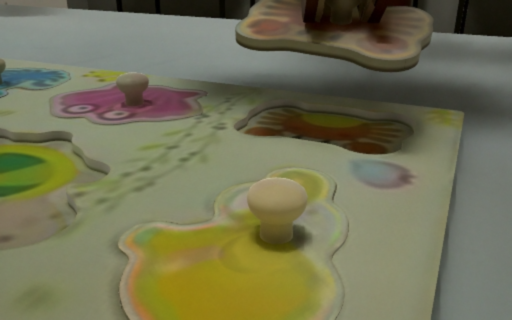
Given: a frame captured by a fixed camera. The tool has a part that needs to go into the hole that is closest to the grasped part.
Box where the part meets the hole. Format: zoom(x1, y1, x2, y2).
zoom(170, 0, 480, 310)
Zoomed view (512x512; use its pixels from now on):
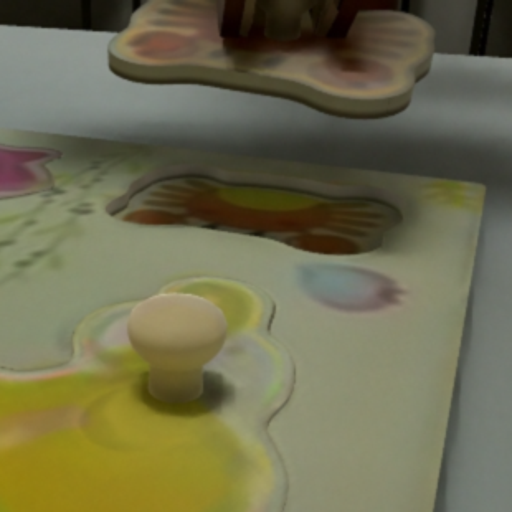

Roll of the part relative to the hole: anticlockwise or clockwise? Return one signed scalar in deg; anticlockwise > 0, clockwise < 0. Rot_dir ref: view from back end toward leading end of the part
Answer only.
+3

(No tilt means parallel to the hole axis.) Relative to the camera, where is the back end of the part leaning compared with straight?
Toward the camera

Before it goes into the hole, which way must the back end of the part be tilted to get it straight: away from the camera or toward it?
The back end must be tilted 14° away from the camera.

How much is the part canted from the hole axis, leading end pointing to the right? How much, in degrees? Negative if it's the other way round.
-1
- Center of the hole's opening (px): [255, 202]
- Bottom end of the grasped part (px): [270, 53]
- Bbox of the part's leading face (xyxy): [109, 4, 431, 117]
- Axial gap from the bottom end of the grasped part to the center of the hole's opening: 31.0 mm
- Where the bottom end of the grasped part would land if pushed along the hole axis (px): [260, 203]
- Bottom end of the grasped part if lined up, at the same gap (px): [264, 53]
